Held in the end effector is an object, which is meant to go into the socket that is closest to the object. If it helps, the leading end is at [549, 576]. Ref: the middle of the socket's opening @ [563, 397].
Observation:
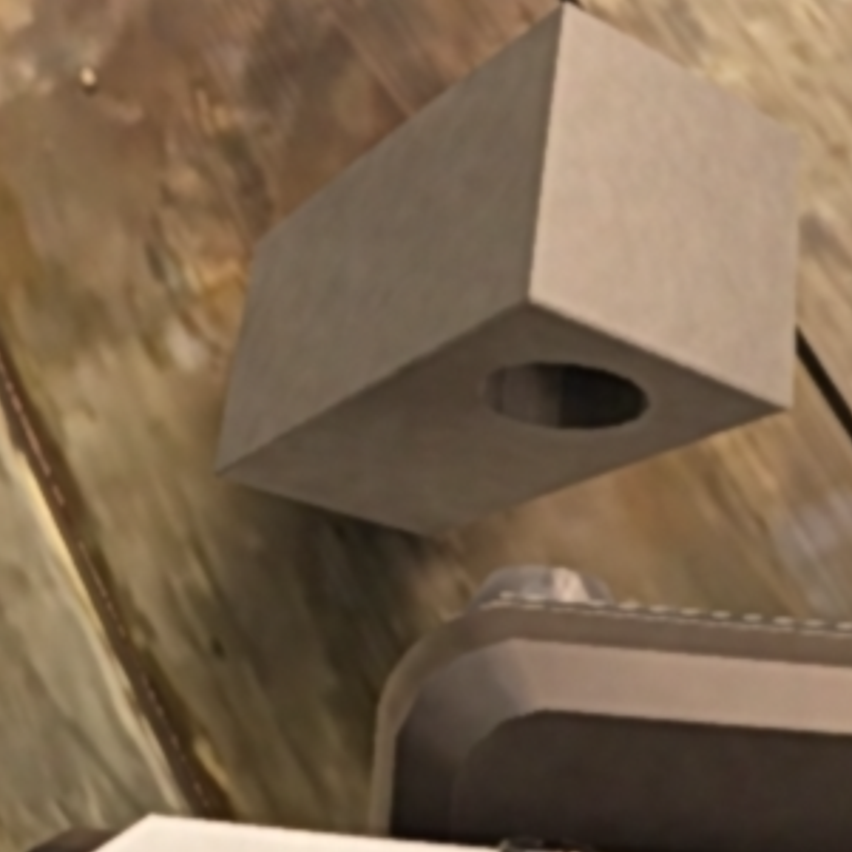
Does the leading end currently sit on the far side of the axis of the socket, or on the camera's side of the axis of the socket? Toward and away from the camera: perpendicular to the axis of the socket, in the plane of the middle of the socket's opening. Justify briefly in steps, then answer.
Leading end at [549, 576], socket at [563, 397]
Gap along the axis ≈ 28.6 mm
Pushed straight in, it lands at [567, 380]
Its miss has a component of 17.7 px towards the camera
Scale that way ≈ 2.75 px/mm
Offset = 17.7 / 2.75 = 6.4 mm
Final answer: camera's side
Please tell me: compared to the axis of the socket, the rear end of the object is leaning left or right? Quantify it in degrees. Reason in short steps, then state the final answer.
Leading end at [549, 576]
10 mm back along its center line: [542, 648]
If it were straight, that would be at [544, 648]
The difference has a component of 1.9 px left
At about 7.55 px/mm, that's 1.9 / 7.55 = 0.3 mm
Its rear end leans asin(0.3 / 10) = 2° that way, so its leading end points right
Final answer: 2° left
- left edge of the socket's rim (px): [476, 390]
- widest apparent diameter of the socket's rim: 171 px
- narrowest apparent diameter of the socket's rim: 66 px
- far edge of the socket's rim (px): [560, 429]
